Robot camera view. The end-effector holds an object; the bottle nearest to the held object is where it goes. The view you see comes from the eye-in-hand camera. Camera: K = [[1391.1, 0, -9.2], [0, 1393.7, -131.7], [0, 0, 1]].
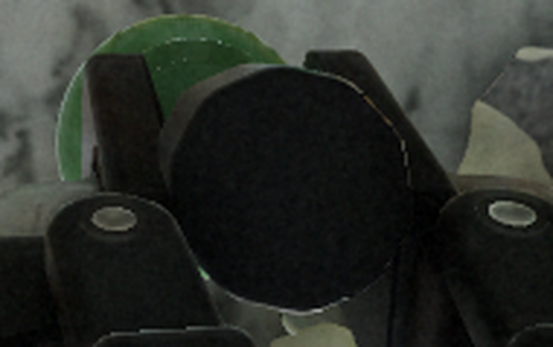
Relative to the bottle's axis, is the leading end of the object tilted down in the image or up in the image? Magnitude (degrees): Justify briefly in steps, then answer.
Leading end at (260, 174)
10 mm back along its center line: (280, 185)
If it were straight, that would be at (267, 176)
The difference has a component of 9.5 px down in the image
At about 10.77 px/mm, that's 9.5 / 10.77 = 0.9 mm
Its back end leans asin(0.9 / 10) = 5° that way, so its leading end points up in the image
=> up, 5 deg
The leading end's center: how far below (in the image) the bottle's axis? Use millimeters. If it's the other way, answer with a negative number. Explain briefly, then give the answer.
Leading end at (260, 174), bottle at (197, 139)
Gap along the axis ≈ 32.8 mm
Pushed straight on, it lands at (243, 171)
Its miss has a component of 31.7 px down in the image
Scale that way ≈ 8.13 px/mm
Offset = 31.7 / 8.13 = 3.9 mm
=> +3.9
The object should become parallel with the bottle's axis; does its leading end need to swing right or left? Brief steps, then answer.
Leading end at (260, 174)
10 mm back along its center line: (280, 185)
If it were straight, that would be at (267, 176)
The difference has a component of 12.3 px right
At about 10.66 px/mm, that's 12.3 / 10.66 = 1.2 mm
Its back end leans asin(1.2 / 10) = 7° that way, so its leading end points left
=> right
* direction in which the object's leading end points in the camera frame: [0.01, 0.11, 0.99]
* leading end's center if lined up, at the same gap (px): (204, 136)
